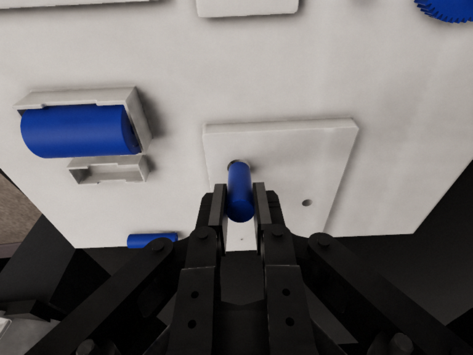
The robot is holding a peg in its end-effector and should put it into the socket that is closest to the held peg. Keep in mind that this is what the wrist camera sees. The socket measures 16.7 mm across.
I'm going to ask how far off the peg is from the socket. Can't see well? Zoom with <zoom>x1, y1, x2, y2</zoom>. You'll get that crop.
<zoom>190, 140, 310, 260</zoom>
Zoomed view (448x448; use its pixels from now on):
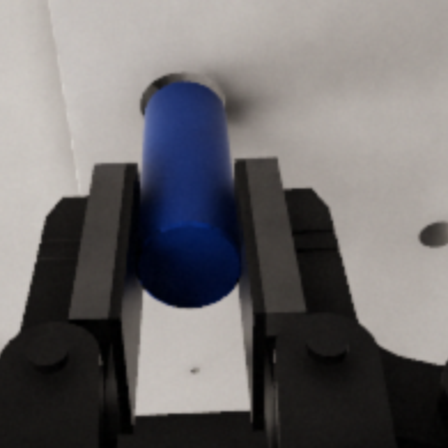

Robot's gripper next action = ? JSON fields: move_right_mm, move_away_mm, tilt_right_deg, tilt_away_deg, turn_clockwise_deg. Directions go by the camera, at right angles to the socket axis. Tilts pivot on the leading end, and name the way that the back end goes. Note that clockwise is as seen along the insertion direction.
{"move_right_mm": -0.4, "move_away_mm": 1.5, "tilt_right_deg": 1, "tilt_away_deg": 14, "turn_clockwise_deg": 0}
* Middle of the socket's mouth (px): (182, 105)
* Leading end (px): (185, 117)
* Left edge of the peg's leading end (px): (144, 119)
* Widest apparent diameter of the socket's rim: 83 px
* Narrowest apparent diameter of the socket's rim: 63 px
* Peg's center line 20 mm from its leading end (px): (186, 169)
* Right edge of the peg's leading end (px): (226, 115)
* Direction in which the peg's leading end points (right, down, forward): [0.00, -0.48, 0.88]
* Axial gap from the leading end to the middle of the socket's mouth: 5.3 mm
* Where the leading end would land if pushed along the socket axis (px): (184, 99)
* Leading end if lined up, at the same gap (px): (183, 123)
